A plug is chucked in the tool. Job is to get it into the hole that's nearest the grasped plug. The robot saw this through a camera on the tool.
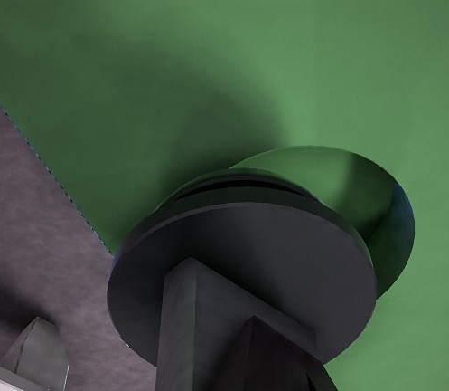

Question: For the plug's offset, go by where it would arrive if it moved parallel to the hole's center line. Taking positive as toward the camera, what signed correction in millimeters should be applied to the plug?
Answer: -7.0 mm
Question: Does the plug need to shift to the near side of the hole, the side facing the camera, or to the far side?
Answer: far
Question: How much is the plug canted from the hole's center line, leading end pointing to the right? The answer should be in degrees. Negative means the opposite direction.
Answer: 2.1
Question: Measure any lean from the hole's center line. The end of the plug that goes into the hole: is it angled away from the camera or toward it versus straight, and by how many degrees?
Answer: Toward the camera, 4.2°
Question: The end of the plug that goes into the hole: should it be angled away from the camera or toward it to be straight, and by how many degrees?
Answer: Away from the camera, 4.2°
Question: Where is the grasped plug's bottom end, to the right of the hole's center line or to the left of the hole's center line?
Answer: left
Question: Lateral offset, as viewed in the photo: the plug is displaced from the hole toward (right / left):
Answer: Left
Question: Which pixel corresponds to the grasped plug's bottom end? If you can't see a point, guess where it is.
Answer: (240, 233)
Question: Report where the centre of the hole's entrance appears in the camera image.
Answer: (298, 246)
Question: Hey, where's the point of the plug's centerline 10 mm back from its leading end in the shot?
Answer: (243, 293)
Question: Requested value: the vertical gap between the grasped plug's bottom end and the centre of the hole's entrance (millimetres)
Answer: 4.3 mm
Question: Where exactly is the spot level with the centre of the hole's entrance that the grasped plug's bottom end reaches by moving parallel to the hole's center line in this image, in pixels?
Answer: (239, 213)
